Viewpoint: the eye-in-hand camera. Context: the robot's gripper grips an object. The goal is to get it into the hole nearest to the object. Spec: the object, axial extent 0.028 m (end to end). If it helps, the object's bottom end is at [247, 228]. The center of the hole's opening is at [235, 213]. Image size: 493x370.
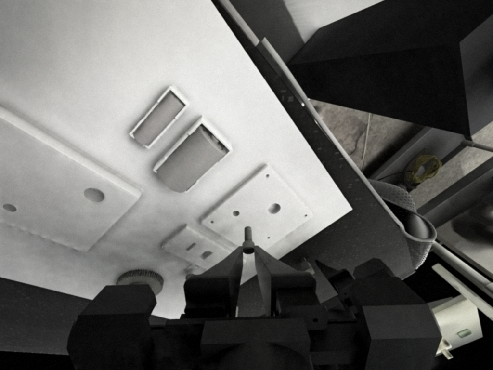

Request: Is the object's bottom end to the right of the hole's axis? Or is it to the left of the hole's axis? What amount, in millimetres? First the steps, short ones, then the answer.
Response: Leading end at [247, 228], hole at [235, 213]
Gap along the axis ≈ 27.4 mm
Pushed straight in, it lands at [244, 213]
Its miss has a component of 8.0 px right
Scale that way ≈ 0.8 px/mm
Offset = 8.0 / 0.8 = 10.0 mm
Answer: Right, 10.0 mm

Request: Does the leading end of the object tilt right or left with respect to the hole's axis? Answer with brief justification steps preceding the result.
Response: Leading end at [247, 228]
20 mm back along its center line: [248, 243]
If it were straight, that would be at [251, 242]
The difference has a component of 3.1 px left
At about 0.96 px/mm, that's 3.1 / 0.96 = 3.2 mm
Its rear end leans asin(3.2 / 20) = 9° that way, so its leading end points right
Answer: Right

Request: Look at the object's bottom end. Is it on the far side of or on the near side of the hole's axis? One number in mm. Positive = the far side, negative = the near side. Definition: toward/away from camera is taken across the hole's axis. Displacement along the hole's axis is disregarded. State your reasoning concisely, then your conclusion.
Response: Leading end at [247, 228], hole at [235, 213]
Gap along the axis ≈ 27.4 mm
Pushed straight in, it lands at [244, 213]
Its miss has a component of 1.3 px to the far side
Scale that way ≈ 0.6 px/mm
Offset = 1.3 / 0.6 = 2.2 mm
Answer: 2.2
